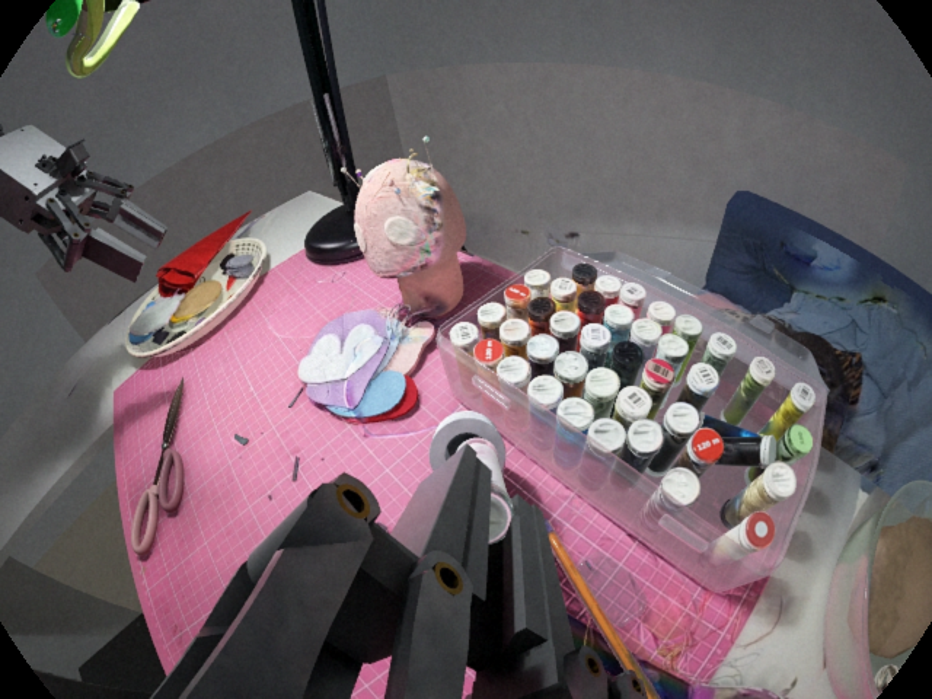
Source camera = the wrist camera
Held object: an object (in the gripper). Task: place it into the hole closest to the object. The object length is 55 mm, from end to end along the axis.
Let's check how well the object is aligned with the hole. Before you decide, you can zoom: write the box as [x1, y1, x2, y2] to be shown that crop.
[410, 370, 560, 520]
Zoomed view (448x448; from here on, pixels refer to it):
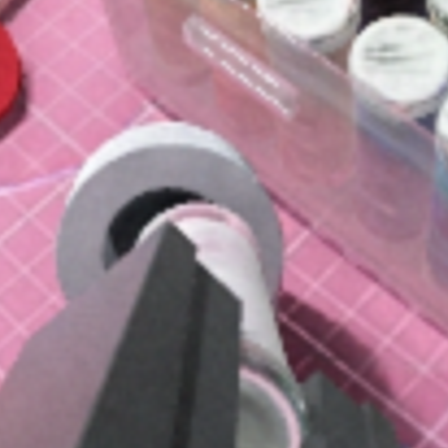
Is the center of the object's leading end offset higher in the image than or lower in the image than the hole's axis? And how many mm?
higher, 1 mm
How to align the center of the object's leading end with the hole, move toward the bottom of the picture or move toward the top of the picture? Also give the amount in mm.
down, 1 mm
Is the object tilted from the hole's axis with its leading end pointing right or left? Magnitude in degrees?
Unclear from this view: probably between 29 degrees left and 6 degrees right. A closer look or another angle would help.
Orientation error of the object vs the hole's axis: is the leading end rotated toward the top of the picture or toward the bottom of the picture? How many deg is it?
Unclear from this view: probably between 24 degrees up and 11 degrees down. A closer look or another angle would help.
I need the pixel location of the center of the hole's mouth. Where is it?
(169, 256)
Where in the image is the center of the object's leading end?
(196, 265)
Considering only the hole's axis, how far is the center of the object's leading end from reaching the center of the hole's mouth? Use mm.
Hard to tell when looking along the axis: probably 0 to 16 mm. A look from the side would help.
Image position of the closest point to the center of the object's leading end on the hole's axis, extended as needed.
(170, 269)
